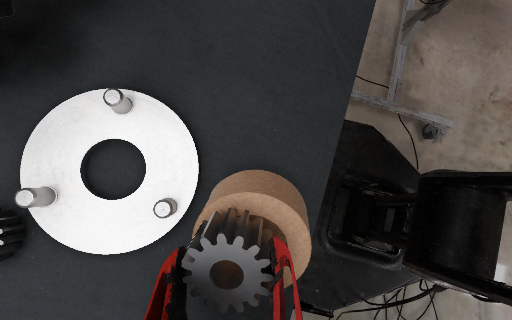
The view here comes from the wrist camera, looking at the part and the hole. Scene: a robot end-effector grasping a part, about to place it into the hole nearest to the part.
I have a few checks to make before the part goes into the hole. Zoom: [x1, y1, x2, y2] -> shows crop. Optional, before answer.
[150, 130, 340, 320]
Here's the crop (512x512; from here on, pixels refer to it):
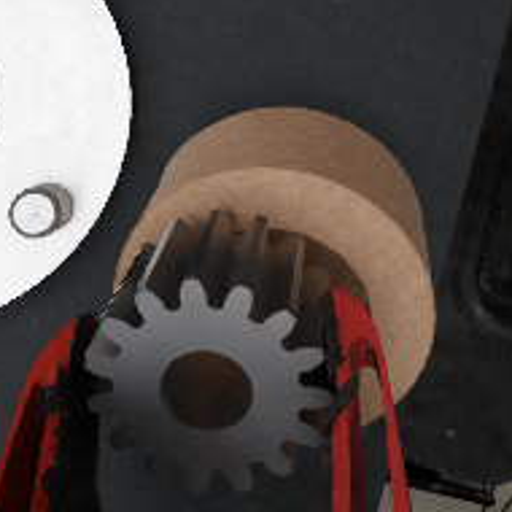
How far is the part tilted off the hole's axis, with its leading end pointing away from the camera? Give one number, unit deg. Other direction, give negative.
3
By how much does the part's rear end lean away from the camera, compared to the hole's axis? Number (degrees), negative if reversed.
-3
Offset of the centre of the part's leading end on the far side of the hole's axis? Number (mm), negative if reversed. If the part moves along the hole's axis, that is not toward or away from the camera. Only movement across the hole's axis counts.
-9.0
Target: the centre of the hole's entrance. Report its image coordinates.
(270, 316)
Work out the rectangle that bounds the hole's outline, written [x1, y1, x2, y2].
[172, 226, 372, 398]
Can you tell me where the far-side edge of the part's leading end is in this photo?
(209, 393)
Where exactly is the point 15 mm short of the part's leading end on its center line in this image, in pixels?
(217, 352)
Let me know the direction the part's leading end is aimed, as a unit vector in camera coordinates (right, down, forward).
[0.08, -0.27, 0.96]
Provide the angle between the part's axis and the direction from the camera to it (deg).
33
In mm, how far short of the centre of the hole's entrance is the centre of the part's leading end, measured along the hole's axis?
11.7 mm
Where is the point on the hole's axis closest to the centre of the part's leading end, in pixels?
(264, 352)
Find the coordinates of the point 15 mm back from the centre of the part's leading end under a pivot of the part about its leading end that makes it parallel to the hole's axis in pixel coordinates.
(215, 355)
